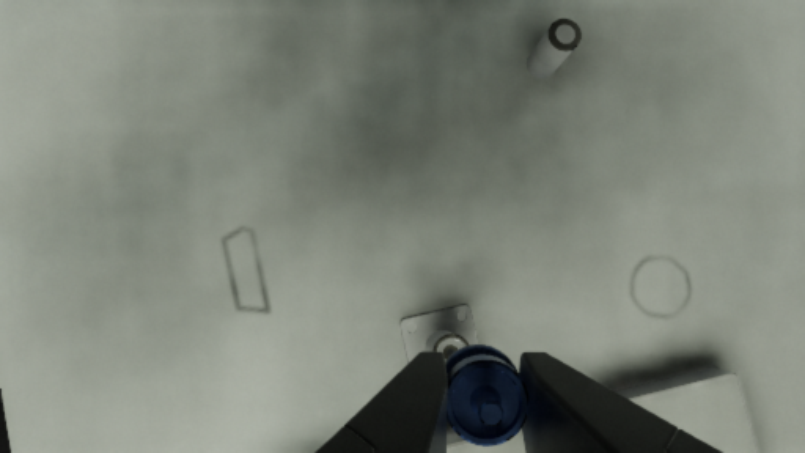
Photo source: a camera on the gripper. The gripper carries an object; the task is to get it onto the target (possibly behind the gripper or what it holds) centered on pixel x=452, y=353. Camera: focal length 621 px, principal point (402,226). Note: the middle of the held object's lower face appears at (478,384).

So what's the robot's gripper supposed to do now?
Tilt the object's back end 6° to the right and 3° toward the top of the picture, pivoting on its leading end. Move the object 1.3 mm to the left and 3.5 mm toward the top of the picture. Then push it straight on.
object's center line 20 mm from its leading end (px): (489,410)
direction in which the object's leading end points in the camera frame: [0.04, 0.06, 1.00]
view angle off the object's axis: 12°
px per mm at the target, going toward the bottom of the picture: 4.7
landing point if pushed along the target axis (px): (458,370)
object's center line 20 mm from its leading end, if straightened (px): (504,404)
